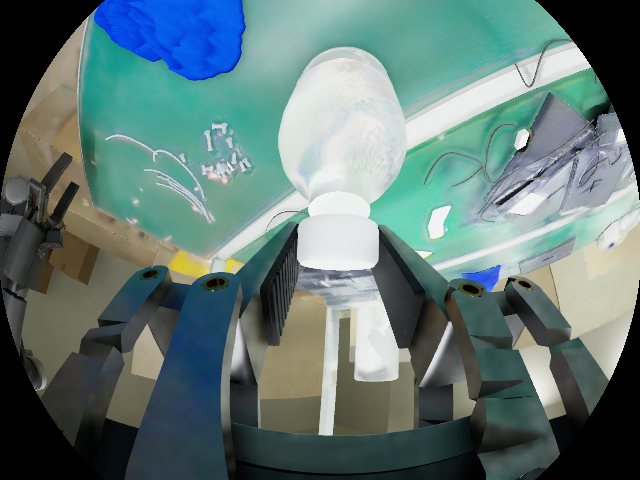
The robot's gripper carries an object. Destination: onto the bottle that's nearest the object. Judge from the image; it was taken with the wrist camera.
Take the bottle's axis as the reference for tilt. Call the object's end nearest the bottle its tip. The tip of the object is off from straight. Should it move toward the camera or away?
away
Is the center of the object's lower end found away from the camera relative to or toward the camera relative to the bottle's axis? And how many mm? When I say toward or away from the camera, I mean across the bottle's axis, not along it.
Toward, 2.7 mm
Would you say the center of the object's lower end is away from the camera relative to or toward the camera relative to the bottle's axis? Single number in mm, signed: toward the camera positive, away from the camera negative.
2.7
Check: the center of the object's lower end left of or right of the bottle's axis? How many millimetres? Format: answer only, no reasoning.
Left, 0.3 mm
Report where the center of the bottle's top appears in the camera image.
[339, 212]
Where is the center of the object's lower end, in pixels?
[338, 227]
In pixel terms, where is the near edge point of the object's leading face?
[338, 213]
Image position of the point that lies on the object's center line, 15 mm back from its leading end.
[337, 261]
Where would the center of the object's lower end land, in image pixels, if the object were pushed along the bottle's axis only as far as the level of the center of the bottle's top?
[338, 208]
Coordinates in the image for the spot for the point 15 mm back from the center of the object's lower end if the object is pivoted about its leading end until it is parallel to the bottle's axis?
[337, 258]
